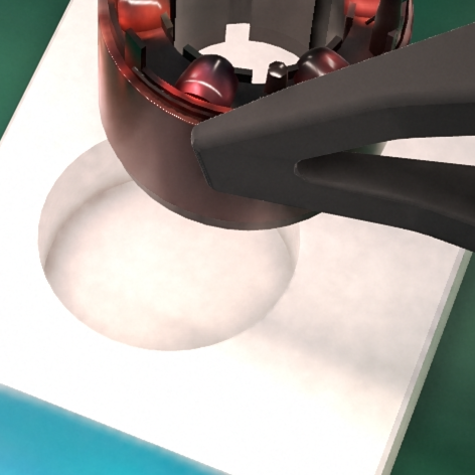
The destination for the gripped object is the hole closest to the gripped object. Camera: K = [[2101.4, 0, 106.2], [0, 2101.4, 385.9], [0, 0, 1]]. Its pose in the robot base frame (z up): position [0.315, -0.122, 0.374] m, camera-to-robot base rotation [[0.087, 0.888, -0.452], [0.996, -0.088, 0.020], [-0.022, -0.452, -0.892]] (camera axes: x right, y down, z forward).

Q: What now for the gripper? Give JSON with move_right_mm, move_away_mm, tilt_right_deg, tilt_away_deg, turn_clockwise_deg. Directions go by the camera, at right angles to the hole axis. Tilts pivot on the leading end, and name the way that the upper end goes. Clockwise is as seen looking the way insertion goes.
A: {"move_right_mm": -12.8, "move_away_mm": 6.2, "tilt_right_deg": -1, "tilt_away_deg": 0, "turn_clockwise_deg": 0}

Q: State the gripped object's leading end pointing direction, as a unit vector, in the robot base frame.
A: [0.00, -0.02, -1.00]

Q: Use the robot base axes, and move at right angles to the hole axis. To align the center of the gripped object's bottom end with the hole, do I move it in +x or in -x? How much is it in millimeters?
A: -x, 8 mm

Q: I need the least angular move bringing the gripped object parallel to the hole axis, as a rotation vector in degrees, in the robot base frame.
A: [1, 0, 0]

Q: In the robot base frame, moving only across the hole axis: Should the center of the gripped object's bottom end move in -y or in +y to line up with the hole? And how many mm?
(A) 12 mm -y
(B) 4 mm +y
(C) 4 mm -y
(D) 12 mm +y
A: A
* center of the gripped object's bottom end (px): [244, 113]
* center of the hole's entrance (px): [168, 235]
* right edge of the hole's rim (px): [300, 239]
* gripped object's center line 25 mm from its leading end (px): [253, 22]
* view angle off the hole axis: 31.0 deg

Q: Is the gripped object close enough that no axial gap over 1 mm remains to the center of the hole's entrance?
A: no
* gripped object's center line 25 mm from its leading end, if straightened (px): [250, 23]
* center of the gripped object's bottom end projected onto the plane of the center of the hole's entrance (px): [234, 265]
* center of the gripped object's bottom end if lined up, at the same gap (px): [169, 80]
